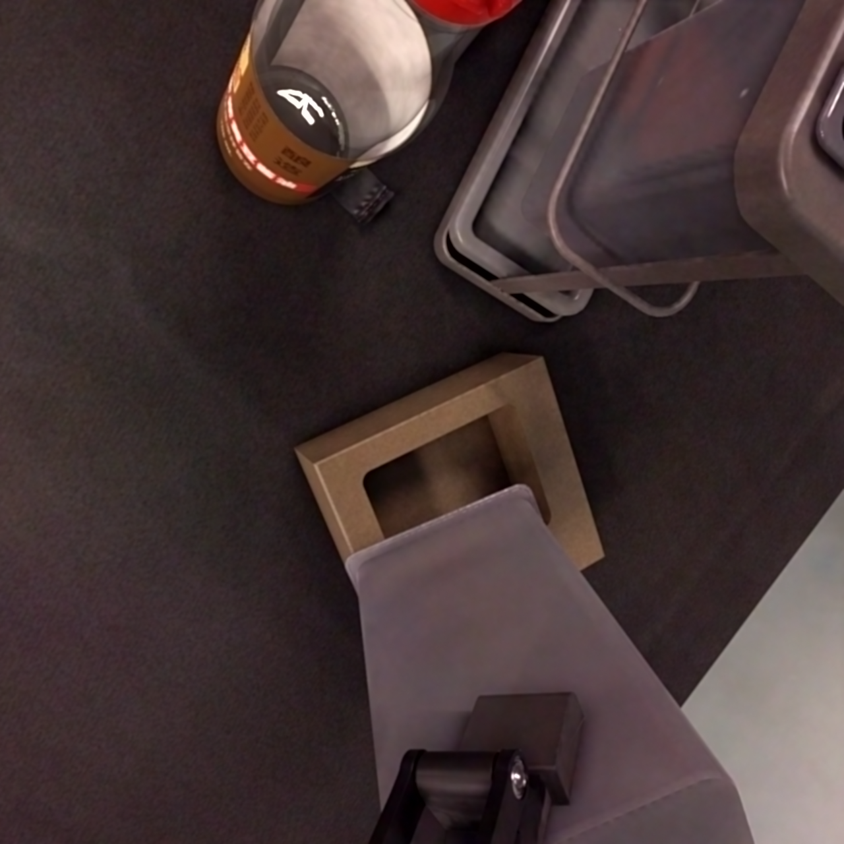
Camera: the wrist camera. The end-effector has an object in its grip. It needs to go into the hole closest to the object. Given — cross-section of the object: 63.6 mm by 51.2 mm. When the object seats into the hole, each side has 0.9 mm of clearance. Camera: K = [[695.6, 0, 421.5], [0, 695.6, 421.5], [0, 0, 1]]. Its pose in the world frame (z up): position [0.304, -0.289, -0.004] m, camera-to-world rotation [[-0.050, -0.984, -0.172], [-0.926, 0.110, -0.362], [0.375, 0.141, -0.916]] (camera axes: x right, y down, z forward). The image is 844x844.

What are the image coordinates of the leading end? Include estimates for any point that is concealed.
[462, 584]

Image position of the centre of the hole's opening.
[462, 500]

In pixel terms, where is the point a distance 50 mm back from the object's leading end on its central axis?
[498, 677]

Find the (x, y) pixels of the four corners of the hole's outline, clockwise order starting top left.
[358, 475], [514, 400], [554, 522], [410, 602]

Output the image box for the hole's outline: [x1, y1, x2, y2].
[358, 400, 554, 602]

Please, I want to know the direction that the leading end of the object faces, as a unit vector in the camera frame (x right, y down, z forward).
[-0.13, -0.25, 0.96]

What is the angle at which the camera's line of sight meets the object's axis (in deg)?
30°

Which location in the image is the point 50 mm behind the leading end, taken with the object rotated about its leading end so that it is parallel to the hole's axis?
[544, 652]

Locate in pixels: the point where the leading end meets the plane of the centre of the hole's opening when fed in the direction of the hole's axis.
[425, 554]

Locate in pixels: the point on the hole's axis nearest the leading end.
[503, 523]

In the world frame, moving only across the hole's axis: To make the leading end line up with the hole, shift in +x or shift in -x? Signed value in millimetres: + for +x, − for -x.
18

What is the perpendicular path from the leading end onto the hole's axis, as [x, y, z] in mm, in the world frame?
[17.9, -15.9, 0.0]

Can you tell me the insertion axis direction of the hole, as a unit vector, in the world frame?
[0.00, 0.00, -1.00]

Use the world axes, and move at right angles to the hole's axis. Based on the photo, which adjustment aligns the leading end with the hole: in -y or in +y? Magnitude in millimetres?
-y, 16 mm

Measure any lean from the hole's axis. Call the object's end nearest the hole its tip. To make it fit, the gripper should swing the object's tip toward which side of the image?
Left

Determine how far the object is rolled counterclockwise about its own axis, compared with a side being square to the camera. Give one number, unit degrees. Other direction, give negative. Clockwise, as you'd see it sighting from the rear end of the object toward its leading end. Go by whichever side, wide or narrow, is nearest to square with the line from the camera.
1

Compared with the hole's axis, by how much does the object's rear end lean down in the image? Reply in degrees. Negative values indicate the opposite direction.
6

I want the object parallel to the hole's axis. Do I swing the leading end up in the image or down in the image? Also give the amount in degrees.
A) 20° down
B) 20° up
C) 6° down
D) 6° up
C

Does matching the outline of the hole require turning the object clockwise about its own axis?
yes

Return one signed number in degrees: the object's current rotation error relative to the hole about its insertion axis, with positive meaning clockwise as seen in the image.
-2

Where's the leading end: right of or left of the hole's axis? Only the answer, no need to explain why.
left

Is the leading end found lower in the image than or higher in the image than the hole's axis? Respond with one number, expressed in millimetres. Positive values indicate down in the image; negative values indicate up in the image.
19

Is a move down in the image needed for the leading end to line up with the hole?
no

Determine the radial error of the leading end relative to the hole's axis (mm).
24 mm
